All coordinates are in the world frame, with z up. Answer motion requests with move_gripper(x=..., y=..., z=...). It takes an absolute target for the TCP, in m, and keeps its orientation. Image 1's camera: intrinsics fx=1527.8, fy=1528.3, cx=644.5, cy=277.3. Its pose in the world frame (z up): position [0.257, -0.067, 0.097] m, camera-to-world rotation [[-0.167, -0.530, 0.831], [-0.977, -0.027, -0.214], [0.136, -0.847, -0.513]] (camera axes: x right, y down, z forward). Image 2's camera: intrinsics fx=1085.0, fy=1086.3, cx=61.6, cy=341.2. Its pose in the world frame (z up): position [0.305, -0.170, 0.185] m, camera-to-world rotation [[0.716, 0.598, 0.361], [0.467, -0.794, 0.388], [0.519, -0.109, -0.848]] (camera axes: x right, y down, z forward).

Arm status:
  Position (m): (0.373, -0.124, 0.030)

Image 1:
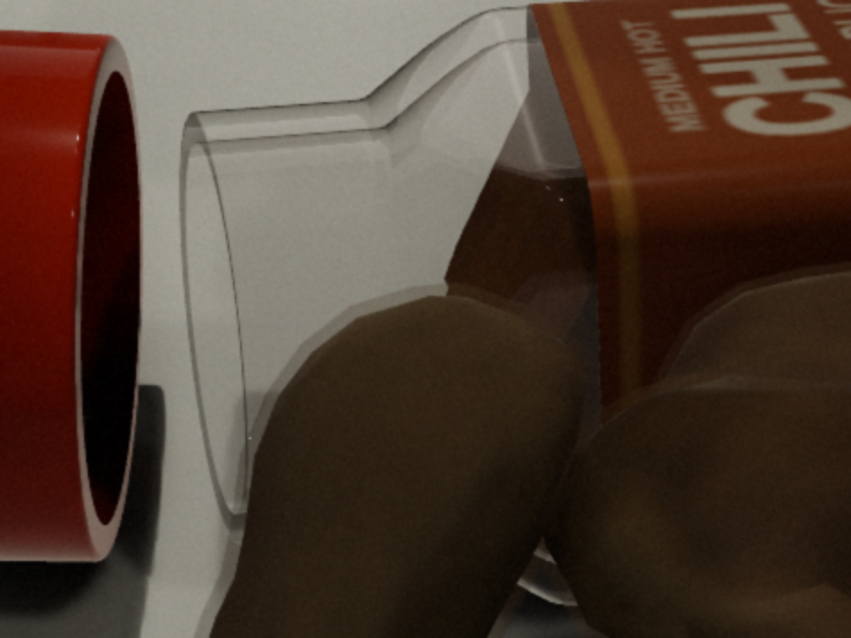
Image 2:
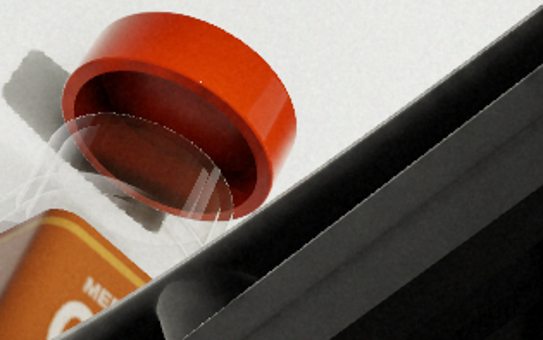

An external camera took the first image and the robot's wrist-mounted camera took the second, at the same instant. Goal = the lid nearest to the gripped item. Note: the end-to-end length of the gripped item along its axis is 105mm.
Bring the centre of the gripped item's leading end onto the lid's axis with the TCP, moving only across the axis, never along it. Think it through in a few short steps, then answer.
Now at (0.373, -0.124, 0.030)
Move by (-0.001, 0.000, 0.004)
x: 0.373 - 0.001 = 0.372
y: -0.124 + 0.000 = -0.124
z: 0.030 + 0.004 = 0.034
Answer: move_gripper(x=0.372, y=-0.124, z=0.034)
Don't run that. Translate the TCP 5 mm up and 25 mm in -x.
move_gripper(x=0.348, y=-0.124, z=0.035)
